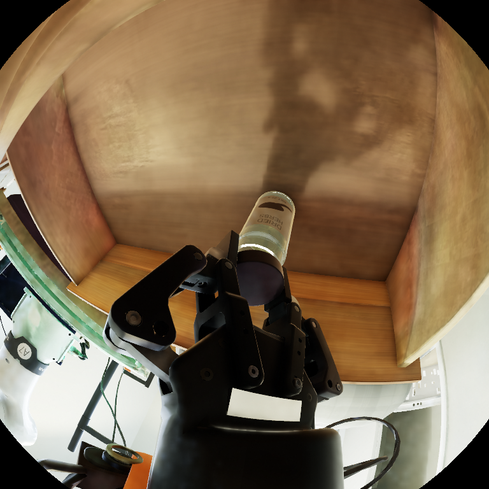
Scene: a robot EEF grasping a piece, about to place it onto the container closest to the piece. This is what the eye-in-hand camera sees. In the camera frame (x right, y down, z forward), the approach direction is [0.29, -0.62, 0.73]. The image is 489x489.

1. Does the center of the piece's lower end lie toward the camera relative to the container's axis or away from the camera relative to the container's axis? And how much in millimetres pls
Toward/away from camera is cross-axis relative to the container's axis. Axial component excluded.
Away, 1.5 mm

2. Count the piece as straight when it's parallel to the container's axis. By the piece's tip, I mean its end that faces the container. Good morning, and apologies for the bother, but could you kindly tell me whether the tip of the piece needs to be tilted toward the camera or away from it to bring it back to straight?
Toward

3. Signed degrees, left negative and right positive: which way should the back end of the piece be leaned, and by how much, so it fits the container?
-14°

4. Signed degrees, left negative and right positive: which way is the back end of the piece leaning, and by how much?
+14°
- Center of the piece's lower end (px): [252, 274]
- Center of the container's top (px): [255, 264]
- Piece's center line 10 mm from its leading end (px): [252, 284]
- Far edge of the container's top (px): [249, 279]
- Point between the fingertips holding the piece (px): [251, 256]
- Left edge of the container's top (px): [230, 255]
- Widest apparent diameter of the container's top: 51 px
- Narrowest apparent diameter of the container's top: 35 px
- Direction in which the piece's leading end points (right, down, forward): [0.03, -0.57, 0.82]
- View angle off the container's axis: 47°
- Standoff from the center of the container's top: 8.7 mm
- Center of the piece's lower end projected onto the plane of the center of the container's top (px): [255, 265]
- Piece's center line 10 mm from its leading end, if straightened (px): [248, 284]
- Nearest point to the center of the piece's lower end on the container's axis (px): [252, 272]
